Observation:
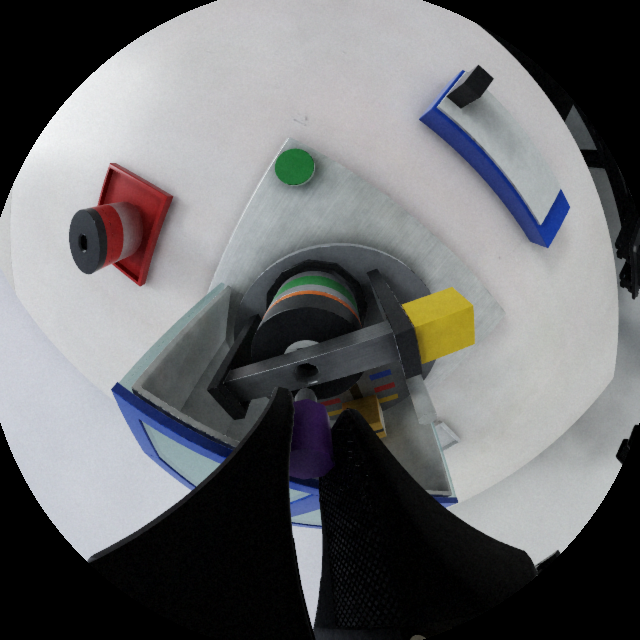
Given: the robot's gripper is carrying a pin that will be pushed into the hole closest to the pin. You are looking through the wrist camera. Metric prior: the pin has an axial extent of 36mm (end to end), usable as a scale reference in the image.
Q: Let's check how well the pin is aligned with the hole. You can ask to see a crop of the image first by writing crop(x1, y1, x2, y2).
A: crop(270, 350, 400, 480)
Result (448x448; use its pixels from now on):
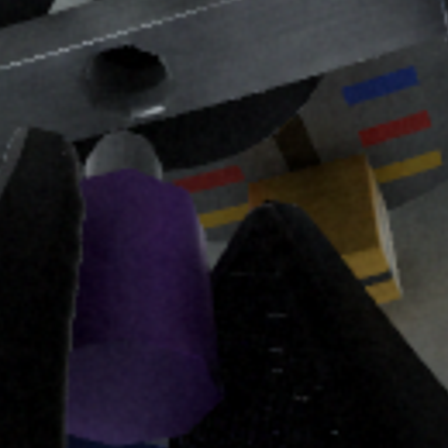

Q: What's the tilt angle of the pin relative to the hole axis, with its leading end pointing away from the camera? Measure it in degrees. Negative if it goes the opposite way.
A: +10

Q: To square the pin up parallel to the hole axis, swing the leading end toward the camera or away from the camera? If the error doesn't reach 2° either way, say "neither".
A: Toward

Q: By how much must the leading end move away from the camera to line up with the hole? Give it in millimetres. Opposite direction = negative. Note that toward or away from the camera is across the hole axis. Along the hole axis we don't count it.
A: -7.2

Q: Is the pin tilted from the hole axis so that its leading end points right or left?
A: Left

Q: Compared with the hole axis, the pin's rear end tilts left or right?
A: Right

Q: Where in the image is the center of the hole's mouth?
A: [127, 83]

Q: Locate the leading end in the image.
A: [123, 148]

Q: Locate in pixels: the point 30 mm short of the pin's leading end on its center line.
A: [122, 345]

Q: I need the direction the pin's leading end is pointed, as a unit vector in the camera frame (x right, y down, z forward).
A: [-0.04, -0.33, 0.94]

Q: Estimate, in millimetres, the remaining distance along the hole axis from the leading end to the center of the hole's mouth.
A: 3.8 mm

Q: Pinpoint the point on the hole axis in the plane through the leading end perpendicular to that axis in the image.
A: [124, 105]

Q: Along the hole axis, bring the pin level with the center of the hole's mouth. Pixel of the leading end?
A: [126, 126]
